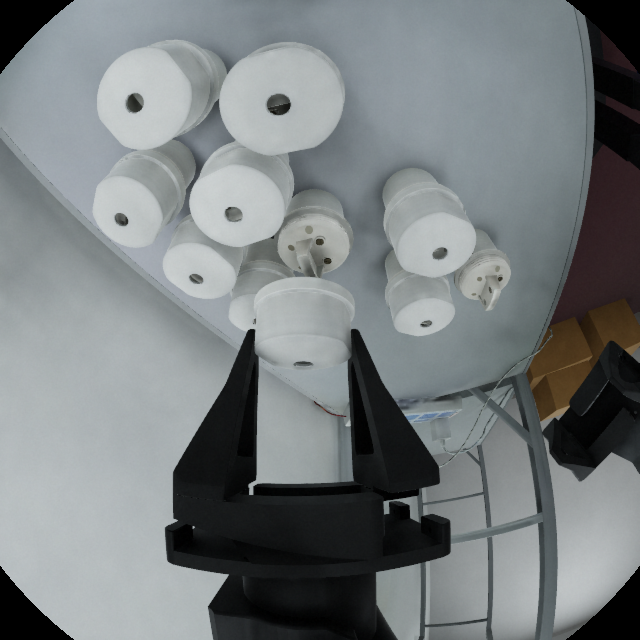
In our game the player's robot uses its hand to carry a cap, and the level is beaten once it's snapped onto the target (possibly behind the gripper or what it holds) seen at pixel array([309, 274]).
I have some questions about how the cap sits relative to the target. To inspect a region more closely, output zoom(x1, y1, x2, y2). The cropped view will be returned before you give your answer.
zoom(220, 260, 370, 410)
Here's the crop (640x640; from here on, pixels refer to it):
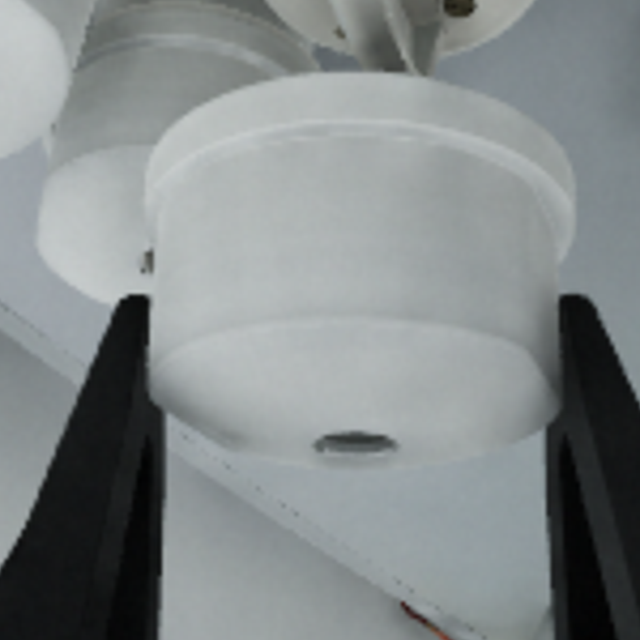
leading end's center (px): (359, 193)
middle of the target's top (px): (380, 60)
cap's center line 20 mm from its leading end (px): (357, 350)
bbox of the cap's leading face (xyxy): [147, 69, 573, 284]
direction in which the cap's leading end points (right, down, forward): [-0.01, -0.89, 0.45]
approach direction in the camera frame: [-0.01, -0.81, 0.58]
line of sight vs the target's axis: 45°
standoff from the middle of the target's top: 20 mm
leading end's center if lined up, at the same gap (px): (377, 182)
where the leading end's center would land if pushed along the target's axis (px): (364, 71)
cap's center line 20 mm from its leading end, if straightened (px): (355, 337)
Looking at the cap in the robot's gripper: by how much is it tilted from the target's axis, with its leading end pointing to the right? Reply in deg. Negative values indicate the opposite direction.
-1
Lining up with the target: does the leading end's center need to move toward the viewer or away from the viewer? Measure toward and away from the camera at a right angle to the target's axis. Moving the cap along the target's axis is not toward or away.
toward
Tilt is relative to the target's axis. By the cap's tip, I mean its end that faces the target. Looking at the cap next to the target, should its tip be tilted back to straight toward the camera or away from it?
Its tip should be tilted back away from the camera.
